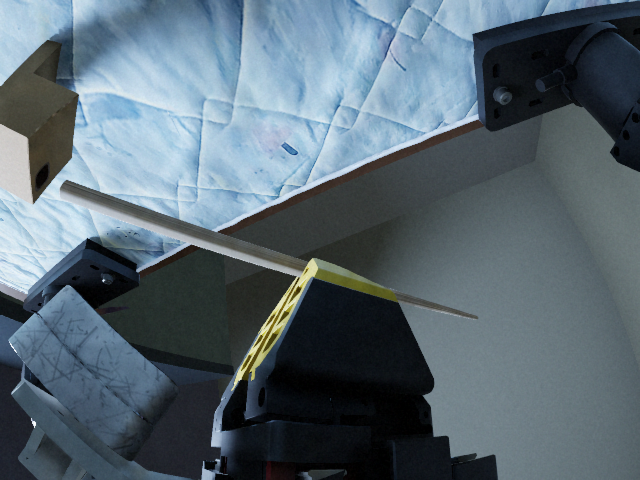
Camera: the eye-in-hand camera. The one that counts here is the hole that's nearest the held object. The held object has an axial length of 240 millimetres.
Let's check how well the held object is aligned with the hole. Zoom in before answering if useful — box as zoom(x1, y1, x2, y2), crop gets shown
zoom(0, 140, 110, 250)
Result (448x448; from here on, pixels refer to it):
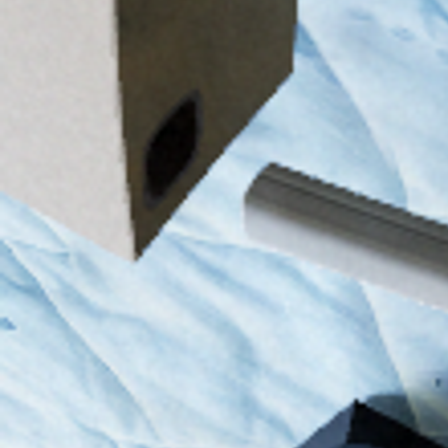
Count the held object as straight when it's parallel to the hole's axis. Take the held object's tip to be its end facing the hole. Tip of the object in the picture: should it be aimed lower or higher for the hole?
higher
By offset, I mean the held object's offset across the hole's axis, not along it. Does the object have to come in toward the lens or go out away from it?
out
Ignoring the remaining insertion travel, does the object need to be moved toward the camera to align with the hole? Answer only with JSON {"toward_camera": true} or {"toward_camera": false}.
{"toward_camera": false}
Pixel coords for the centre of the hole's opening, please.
(172, 149)
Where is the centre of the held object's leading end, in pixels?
(255, 199)
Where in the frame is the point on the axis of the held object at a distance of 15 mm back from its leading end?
(371, 241)
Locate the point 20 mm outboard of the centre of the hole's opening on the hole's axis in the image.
(311, 220)
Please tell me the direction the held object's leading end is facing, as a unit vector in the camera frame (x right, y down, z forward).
[-0.88, -0.30, -0.37]
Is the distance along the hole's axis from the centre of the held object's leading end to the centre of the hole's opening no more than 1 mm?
No
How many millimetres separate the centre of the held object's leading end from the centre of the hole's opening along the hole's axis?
14.3 mm
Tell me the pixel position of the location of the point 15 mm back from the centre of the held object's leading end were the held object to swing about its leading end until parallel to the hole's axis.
(368, 256)
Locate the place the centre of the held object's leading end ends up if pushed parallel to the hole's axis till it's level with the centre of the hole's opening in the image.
(155, 147)
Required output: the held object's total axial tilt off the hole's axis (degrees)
6
